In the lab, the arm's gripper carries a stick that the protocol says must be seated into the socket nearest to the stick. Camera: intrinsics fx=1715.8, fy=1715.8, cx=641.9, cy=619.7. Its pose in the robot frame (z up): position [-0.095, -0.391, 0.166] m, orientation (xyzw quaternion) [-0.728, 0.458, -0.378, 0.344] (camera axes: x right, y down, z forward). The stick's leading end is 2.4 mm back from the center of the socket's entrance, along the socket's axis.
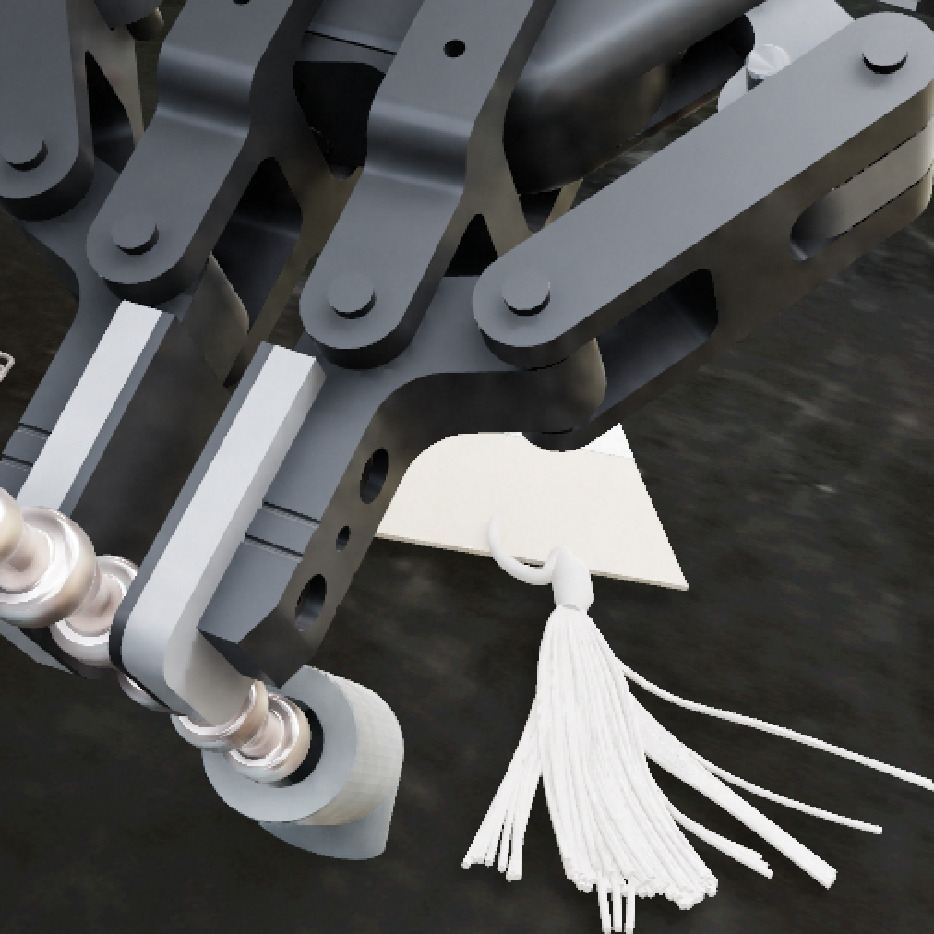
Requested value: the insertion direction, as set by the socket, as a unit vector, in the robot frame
[0.83, 0.04, -0.56]
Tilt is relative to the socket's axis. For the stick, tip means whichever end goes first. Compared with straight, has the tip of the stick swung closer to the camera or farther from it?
closer
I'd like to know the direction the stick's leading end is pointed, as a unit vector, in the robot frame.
[0.73, -0.09, -0.67]
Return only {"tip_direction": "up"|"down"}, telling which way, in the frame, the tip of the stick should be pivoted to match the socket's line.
{"tip_direction": "up"}
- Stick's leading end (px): (272, 742)
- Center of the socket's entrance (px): (279, 741)
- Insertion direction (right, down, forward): [0.08, 0.13, 0.99]
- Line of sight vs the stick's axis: 24°
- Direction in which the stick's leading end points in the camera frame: [0.14, 0.30, 0.94]
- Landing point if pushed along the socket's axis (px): (277, 743)
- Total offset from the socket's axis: 0.3 mm
